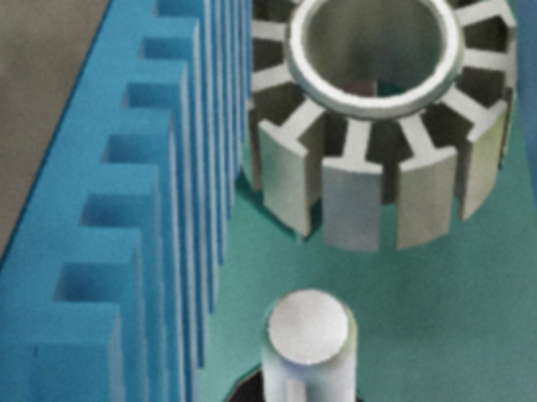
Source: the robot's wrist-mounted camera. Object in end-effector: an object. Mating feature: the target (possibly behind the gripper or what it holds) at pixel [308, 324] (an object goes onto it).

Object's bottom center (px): (371, 136)
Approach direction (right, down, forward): [0.00, 0.65, 0.76]
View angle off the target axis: 25.7 degrees
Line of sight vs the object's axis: 31.1 degrees
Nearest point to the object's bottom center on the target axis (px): (303, 162)
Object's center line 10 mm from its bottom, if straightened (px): (374, 46)
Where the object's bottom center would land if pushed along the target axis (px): (365, 300)
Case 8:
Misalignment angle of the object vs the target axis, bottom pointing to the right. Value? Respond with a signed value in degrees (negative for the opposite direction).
0.2
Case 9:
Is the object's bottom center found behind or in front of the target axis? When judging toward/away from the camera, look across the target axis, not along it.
Behind
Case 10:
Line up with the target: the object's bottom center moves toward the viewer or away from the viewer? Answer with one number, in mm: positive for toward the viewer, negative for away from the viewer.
2
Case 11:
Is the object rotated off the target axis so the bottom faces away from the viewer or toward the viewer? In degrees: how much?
1.5 degrees away
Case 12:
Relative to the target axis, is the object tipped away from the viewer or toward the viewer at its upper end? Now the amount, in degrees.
1.5 degrees toward
